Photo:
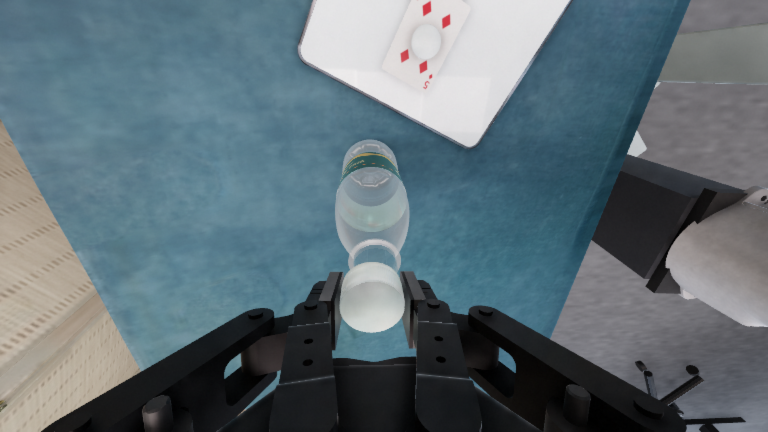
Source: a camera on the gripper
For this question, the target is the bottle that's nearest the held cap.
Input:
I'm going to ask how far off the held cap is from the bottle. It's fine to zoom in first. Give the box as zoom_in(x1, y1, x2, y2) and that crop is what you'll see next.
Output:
zoom_in(320, 240, 430, 350)
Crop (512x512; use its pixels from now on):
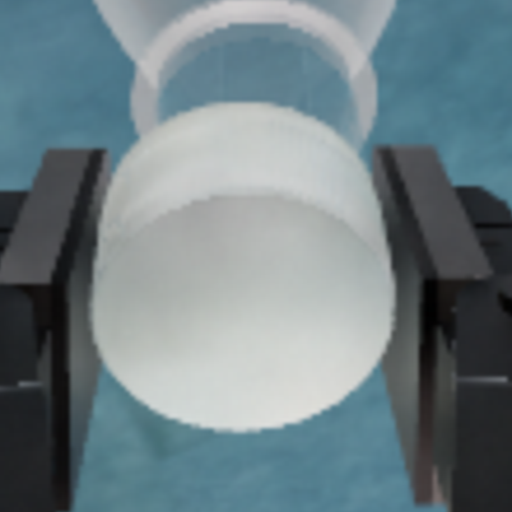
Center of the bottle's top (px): (258, 191)
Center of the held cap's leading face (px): (240, 216)
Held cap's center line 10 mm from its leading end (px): (242, 275)
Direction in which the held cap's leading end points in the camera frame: [-0.06, -0.40, 0.91]
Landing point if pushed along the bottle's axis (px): (240, 190)
